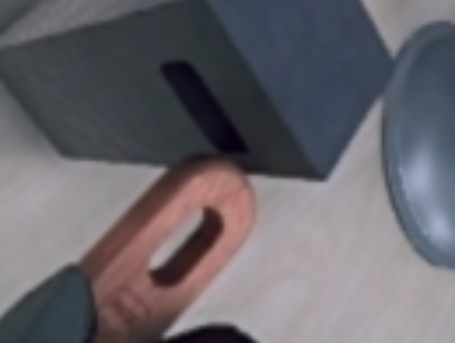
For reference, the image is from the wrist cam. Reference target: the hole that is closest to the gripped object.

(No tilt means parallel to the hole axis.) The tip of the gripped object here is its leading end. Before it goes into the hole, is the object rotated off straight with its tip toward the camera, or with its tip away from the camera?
It's rotated with its tip toward the camera.
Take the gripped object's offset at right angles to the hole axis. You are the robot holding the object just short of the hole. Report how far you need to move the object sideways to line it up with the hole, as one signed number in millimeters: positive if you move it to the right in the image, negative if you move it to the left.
-14.6 mm
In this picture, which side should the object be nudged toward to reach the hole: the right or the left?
It should be nudged toward the left.
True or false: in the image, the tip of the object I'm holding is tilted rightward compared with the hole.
True
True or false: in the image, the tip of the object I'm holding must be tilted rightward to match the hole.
False
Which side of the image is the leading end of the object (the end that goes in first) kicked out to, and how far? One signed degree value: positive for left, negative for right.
-6°
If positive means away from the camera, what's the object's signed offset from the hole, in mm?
+8.8 mm
